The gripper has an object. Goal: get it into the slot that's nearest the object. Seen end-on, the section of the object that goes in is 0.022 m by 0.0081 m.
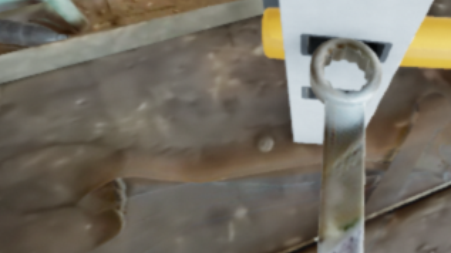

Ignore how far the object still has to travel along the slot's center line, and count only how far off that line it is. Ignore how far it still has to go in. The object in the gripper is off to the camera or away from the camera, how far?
To the camera, 3.5 mm.
